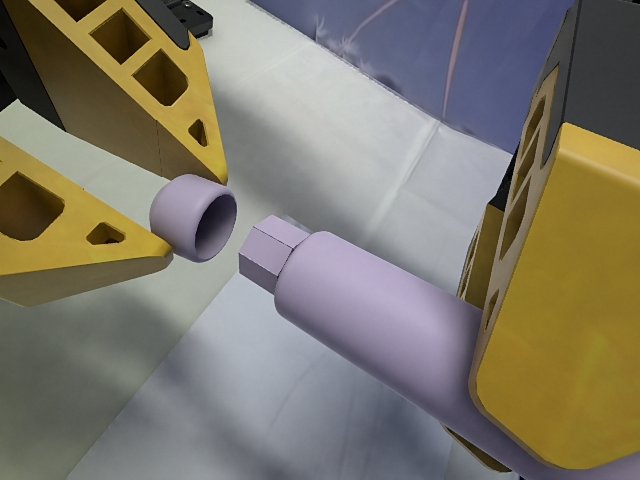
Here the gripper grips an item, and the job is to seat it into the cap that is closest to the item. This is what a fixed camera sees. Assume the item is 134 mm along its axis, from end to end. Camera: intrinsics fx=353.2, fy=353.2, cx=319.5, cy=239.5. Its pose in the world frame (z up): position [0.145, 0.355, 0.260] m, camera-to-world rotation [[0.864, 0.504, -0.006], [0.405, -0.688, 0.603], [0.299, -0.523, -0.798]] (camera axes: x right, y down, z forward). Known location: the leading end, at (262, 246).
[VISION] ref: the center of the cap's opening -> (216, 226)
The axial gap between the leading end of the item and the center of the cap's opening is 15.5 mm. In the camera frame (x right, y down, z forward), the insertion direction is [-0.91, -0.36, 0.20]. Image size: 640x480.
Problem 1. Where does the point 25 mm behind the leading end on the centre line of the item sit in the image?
(350, 297)

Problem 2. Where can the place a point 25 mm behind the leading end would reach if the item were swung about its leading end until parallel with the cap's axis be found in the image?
(359, 286)

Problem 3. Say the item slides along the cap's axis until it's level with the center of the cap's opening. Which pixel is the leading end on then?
(208, 224)

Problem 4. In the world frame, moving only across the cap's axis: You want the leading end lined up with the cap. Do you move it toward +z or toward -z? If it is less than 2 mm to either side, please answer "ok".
-z

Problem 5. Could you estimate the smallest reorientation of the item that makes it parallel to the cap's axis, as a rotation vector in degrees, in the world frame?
[-3, 6, 11]

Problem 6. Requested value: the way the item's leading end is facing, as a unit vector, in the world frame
[-0.92, 0.20, -0.34]

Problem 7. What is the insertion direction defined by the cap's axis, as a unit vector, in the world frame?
[-0.97, 0.00, -0.25]

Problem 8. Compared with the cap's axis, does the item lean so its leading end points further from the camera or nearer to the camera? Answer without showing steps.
further

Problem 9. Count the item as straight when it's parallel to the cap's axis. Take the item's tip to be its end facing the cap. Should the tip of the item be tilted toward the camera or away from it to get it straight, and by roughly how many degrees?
Toward the camera, 11°

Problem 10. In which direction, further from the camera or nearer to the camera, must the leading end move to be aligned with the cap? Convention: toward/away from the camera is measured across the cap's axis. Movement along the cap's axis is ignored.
further

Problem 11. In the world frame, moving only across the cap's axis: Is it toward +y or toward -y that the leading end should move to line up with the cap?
+y

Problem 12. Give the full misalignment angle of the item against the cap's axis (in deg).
13
